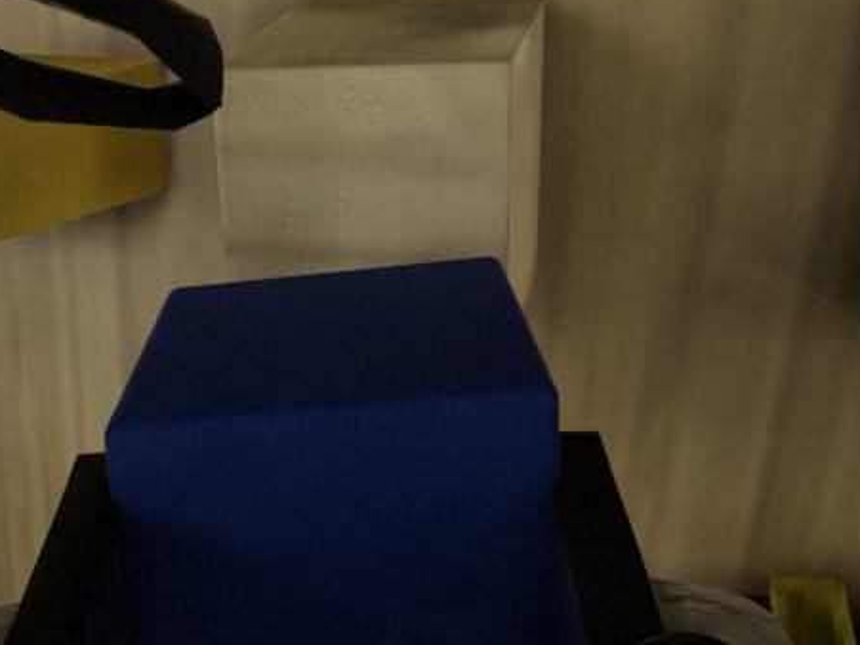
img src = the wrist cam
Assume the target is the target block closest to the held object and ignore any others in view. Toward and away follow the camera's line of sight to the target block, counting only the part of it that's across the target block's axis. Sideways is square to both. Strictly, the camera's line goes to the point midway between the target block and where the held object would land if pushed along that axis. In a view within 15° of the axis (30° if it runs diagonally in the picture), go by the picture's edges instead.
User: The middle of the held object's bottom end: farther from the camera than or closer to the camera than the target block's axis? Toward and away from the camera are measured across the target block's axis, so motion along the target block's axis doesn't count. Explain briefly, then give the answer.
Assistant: Leading end at [342, 426], target block at [359, 231]
Gap along the axis ≈ 36.8 mm
Pushed straight on, it lands at [390, 316]
Its miss has a component of 62.2 px farther from the camera
Scale that way ≈ 4.79 px/mm
Offset = 62.2 / 4.79 = 13.0 mm
=> farther

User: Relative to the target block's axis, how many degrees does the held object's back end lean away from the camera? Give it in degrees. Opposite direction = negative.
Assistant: -13

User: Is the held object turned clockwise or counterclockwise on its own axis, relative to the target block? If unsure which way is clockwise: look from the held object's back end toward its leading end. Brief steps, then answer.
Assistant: Across its leading end, its midline runs from [183, 433] to [505, 419]
Matched to the target block, that would run from [182, 426] to [506, 427]
So it's rolled about 3° counterclockwise
=> counterclockwise

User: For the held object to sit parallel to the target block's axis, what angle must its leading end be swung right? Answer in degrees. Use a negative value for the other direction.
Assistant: 8
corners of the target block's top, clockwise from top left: [205, 54], [513, 63], [507, 401], [231, 372]
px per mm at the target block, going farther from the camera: 4.9
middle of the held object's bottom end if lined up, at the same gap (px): [304, 329]
